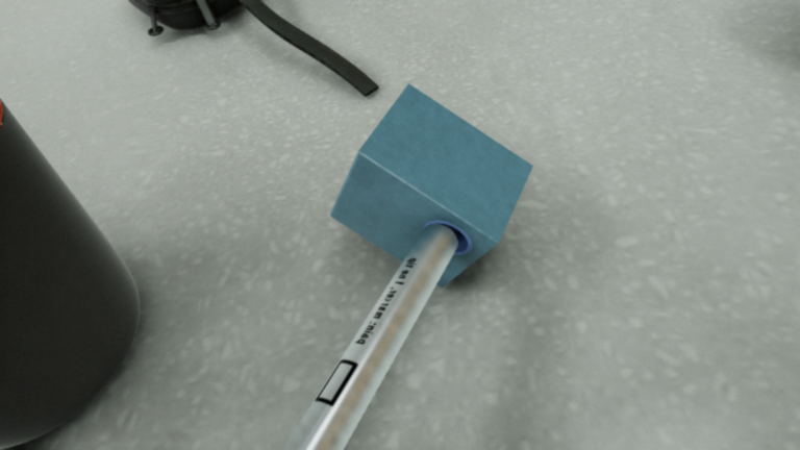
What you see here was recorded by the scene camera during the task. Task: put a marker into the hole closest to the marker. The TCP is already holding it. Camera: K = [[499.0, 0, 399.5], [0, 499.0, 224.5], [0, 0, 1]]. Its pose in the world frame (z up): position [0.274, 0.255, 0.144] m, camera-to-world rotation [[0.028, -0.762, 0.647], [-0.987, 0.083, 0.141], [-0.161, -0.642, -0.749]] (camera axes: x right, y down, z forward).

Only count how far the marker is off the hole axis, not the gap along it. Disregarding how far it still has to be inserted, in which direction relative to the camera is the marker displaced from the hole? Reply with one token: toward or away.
toward
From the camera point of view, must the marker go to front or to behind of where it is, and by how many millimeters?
To behind, 2.7 mm
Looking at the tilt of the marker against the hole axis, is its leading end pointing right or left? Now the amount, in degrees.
2.2 deg right
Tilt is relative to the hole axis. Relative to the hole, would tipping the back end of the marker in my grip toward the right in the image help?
Yes
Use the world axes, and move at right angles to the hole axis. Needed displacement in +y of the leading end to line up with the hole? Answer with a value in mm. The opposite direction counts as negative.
-0.5
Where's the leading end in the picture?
(442, 235)
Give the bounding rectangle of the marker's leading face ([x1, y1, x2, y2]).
[424, 221, 459, 249]
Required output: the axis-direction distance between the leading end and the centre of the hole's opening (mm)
1.9
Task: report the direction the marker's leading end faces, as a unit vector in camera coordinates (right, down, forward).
[0.45, -0.65, 0.62]
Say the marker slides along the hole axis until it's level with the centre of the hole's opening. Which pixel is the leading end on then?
(444, 230)
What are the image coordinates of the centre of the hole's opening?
(447, 238)
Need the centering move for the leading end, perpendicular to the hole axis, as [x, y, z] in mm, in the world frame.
[-0.3, -0.5, -3.1]
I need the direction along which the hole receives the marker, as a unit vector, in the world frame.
[0.91, -0.42, 0.00]
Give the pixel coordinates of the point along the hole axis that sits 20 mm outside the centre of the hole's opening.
(419, 292)
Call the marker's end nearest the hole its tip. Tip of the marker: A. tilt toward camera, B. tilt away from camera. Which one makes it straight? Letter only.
A
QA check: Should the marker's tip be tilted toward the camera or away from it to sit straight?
The tip should be tilted 6.5° toward the camera.
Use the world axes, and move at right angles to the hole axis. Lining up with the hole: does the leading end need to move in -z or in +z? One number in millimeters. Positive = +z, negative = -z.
-3.1
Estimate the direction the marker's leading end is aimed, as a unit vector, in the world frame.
[0.90, -0.41, -0.12]
